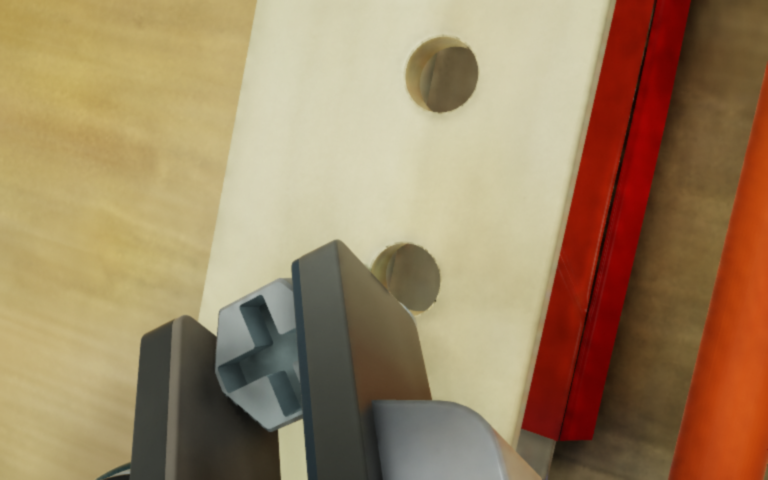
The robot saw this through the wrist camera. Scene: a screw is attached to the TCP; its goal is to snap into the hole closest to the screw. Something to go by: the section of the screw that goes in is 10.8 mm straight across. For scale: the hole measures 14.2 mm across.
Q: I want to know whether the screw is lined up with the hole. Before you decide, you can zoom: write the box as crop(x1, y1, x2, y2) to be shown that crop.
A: crop(270, 220, 510, 460)
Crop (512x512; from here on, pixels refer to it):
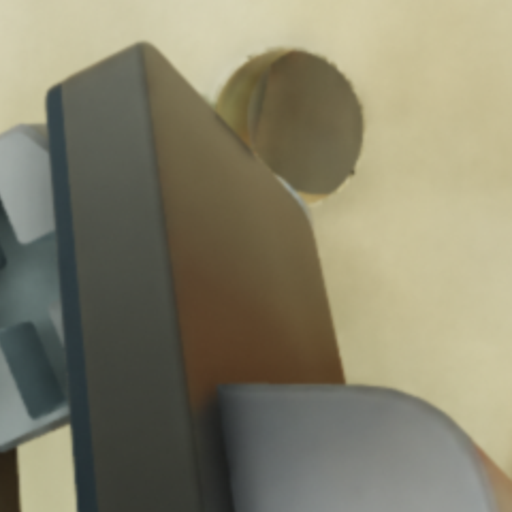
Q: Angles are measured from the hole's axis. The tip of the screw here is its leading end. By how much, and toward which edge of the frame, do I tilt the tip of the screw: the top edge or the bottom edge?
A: 3° toward the top edge
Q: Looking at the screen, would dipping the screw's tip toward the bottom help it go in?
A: No
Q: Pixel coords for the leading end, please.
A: (275, 226)
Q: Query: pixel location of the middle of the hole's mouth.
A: (286, 128)
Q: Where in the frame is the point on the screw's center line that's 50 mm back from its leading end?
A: (16, 286)
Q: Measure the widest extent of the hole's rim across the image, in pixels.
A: 158 px
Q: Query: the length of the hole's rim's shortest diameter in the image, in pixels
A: 149 px
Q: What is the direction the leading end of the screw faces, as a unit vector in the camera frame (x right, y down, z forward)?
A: [0.33, 0.03, 0.94]
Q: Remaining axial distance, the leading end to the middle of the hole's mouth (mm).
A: 8 mm
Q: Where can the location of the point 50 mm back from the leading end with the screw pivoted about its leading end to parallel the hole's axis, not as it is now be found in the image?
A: (23, 329)
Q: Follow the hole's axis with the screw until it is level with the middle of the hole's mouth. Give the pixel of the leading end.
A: (301, 215)
